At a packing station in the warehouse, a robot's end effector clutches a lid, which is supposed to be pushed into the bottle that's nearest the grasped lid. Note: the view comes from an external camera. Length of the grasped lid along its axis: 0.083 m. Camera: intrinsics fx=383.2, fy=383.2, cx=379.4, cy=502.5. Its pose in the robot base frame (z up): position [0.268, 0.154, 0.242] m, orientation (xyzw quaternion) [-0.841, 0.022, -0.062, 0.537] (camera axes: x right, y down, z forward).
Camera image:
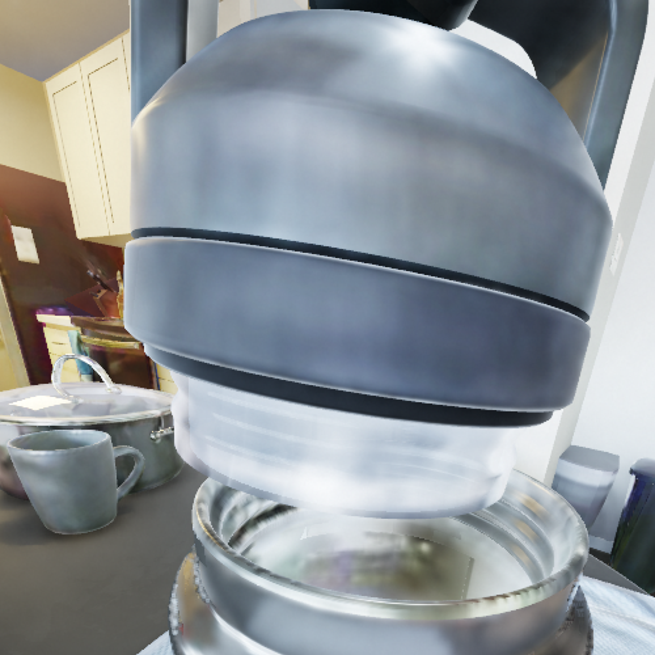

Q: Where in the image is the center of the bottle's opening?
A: (391, 487)
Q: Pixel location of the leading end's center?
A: (349, 448)
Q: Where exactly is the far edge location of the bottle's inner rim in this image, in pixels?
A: (388, 440)
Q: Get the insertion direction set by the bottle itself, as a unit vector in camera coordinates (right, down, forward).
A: [-0.08, 0.91, 0.42]
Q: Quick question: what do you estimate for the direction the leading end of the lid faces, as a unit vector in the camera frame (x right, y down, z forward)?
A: [-0.16, 0.90, 0.39]
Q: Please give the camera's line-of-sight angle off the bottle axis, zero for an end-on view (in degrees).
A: 68
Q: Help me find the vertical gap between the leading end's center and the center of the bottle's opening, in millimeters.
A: 4.7
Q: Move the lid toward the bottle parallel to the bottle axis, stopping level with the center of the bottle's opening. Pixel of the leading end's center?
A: (348, 468)
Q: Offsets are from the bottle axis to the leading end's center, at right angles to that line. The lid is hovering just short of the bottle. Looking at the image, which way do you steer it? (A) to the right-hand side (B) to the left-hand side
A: A
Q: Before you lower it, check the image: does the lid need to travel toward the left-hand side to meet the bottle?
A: No
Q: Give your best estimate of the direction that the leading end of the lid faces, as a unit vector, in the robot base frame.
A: [-0.08, -0.01, -1.00]
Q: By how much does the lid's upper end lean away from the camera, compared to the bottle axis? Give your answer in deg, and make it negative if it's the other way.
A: 1
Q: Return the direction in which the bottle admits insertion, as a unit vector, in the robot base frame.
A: [0.00, 0.00, -1.00]
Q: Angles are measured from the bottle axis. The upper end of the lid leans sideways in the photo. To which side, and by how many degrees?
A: Right, 5°
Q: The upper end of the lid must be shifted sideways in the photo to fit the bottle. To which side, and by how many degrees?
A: Left, 5°
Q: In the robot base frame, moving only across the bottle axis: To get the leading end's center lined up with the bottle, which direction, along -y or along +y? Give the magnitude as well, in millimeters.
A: 9.9 mm -y
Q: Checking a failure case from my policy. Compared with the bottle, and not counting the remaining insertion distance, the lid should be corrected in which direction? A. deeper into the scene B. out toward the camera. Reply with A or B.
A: B
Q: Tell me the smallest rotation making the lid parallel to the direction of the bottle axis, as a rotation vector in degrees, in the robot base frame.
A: [1, -5, 0]
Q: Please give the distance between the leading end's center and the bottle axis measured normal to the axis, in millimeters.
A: 13.1
